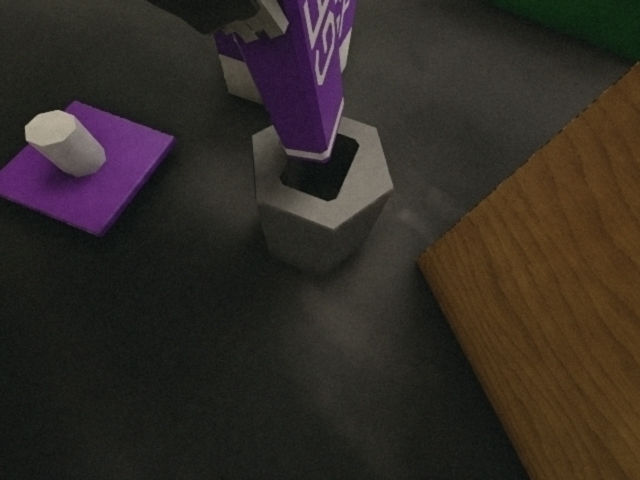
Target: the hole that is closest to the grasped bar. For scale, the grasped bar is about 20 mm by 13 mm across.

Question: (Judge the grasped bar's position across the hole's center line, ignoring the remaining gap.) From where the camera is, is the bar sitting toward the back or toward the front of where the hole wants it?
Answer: back

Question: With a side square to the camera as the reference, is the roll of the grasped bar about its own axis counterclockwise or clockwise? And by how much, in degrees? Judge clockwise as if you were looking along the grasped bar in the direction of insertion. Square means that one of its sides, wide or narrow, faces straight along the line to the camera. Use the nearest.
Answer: clockwise, 26.8°

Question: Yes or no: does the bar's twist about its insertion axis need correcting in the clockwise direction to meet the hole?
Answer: Yes

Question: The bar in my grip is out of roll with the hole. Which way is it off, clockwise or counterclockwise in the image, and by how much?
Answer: Counterclockwise, by 6.5°.

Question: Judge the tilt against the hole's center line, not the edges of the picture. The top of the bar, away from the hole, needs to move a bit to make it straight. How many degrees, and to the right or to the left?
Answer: 11.6° to the right

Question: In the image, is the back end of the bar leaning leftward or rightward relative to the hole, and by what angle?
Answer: Leftward, 11.6°

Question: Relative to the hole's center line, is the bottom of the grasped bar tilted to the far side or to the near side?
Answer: far side

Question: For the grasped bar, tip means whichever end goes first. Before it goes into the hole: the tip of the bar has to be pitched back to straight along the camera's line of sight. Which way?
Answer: Toward the lens
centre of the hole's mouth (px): [320, 160]
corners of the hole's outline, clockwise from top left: [309, 122], [361, 141], [334, 204], [276, 182]
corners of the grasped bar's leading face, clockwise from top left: [304, 102], [345, 107], [328, 166], [285, 159]
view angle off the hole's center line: 38.9°
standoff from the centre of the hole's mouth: 0.46 cm
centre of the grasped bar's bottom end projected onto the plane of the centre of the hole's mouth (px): [315, 144]
